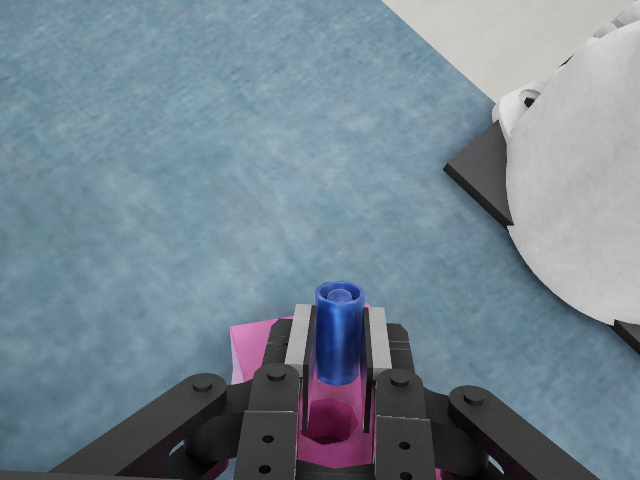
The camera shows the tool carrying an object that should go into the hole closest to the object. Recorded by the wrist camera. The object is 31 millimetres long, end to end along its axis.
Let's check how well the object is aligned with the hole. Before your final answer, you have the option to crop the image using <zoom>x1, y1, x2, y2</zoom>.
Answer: <zoom>200, 240, 440, 480</zoom>
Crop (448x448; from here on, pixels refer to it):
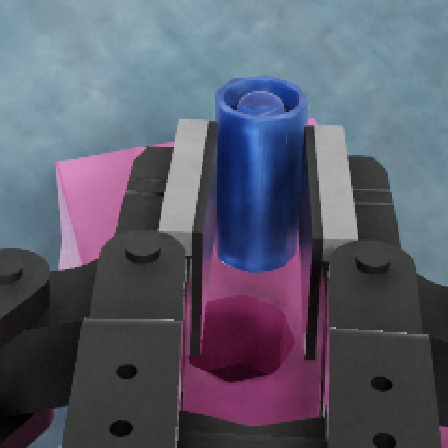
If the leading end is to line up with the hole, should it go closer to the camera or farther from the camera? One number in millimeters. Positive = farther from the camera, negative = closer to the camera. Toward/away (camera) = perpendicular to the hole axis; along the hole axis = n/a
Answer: -10.5
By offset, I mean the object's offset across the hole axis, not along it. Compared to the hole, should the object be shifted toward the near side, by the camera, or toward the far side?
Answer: Toward the near side, 10.5 mm.
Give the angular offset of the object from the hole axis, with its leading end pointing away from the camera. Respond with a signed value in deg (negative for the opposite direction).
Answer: -8
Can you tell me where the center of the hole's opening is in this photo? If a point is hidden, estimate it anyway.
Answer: (237,336)
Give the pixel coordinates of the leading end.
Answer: (255,247)
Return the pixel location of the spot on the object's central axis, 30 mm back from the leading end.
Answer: (261,102)
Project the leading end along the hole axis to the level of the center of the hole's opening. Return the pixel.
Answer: (253,294)
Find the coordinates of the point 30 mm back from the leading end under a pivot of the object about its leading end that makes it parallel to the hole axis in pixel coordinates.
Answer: (259,115)
